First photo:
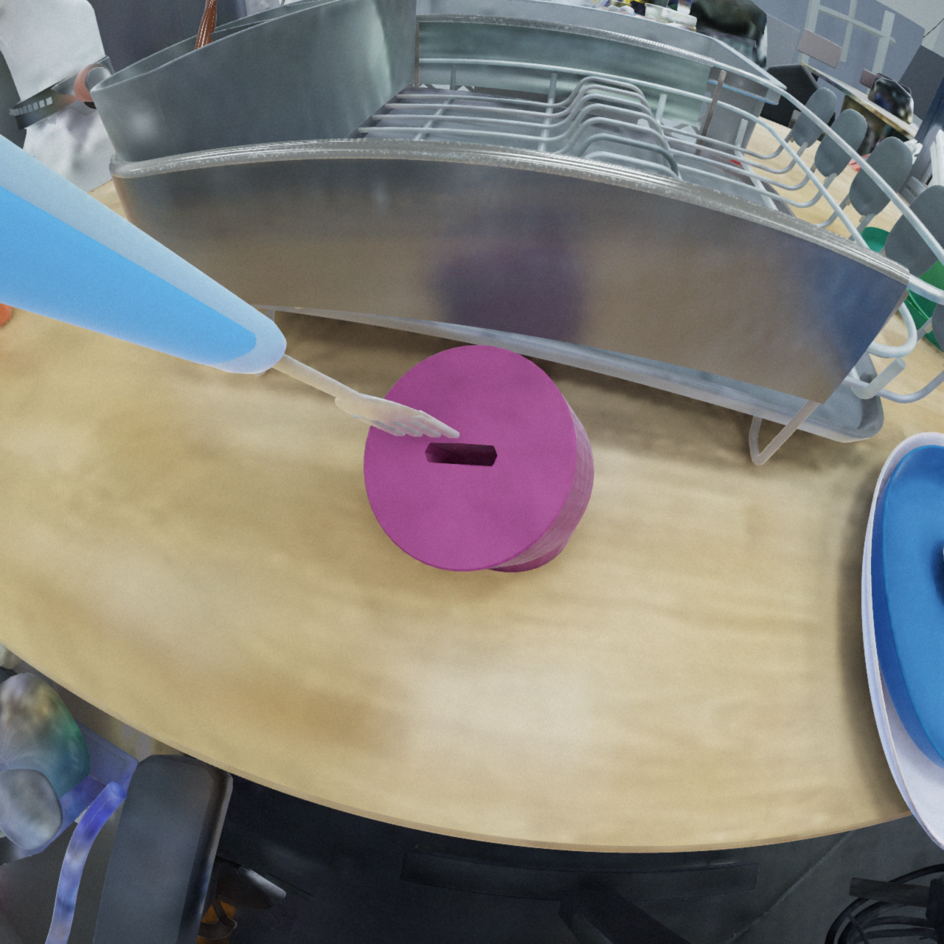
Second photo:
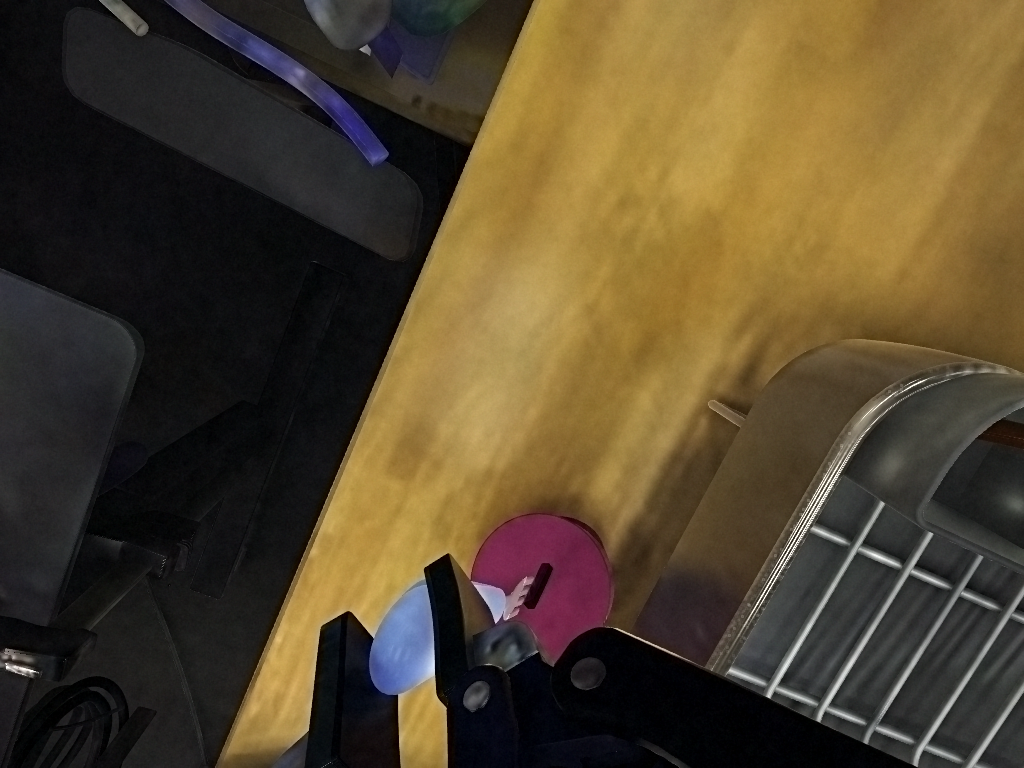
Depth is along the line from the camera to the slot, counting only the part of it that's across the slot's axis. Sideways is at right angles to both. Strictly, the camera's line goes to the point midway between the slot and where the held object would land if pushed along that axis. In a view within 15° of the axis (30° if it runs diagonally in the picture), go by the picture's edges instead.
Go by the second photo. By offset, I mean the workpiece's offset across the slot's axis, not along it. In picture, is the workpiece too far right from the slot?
No
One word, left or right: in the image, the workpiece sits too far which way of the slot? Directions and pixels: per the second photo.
left
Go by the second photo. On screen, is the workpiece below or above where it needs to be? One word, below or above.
below
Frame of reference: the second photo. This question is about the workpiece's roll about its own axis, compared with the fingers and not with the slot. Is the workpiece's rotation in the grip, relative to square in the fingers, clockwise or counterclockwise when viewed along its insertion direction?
Counterclockwise
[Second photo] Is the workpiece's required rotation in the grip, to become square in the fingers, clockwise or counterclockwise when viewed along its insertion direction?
Clockwise
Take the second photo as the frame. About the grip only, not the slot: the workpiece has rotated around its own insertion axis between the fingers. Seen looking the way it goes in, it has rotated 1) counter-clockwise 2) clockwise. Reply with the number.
1
